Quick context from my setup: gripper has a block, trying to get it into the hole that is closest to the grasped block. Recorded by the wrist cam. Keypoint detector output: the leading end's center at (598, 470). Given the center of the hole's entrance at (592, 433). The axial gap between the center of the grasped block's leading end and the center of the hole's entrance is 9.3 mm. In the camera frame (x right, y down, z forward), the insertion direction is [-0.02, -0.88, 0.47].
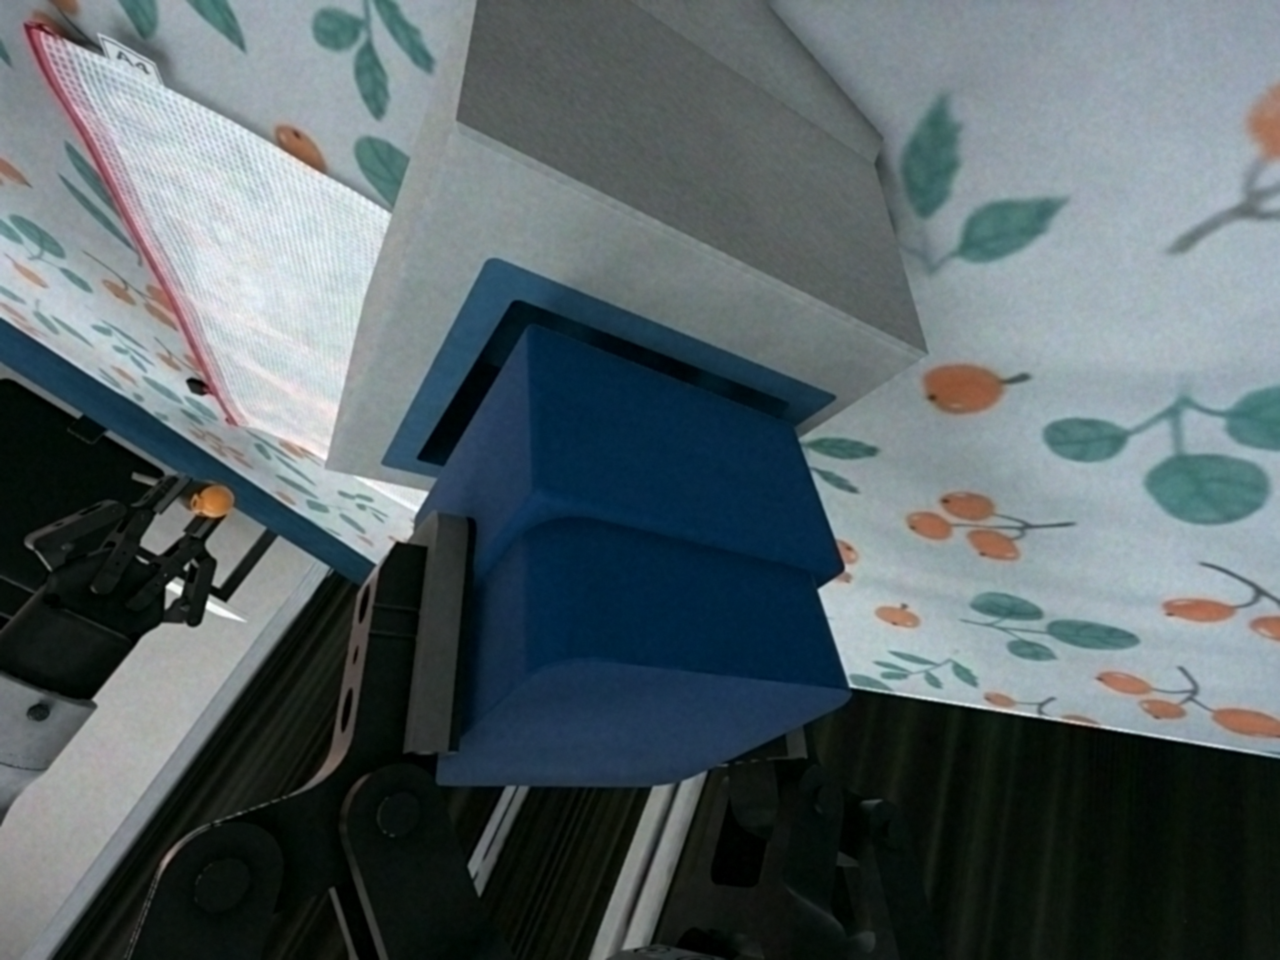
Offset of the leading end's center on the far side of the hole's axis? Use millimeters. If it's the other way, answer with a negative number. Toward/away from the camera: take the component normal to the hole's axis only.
1
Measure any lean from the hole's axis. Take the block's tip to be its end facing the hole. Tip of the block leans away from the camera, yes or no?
Yes
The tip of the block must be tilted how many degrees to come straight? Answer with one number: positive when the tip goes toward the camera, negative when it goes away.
+10°
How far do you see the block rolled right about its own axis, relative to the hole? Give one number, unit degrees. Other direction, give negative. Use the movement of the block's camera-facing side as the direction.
2
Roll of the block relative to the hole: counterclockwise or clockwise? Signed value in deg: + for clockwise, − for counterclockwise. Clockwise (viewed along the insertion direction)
2
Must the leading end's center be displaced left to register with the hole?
Yes
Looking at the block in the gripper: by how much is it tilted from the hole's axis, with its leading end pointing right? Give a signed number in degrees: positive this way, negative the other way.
-6
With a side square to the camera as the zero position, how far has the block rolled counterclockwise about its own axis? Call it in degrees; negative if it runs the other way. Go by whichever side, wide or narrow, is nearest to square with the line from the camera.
-34
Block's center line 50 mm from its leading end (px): (624, 689)
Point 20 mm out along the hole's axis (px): (591, 512)
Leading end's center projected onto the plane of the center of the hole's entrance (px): (599, 435)
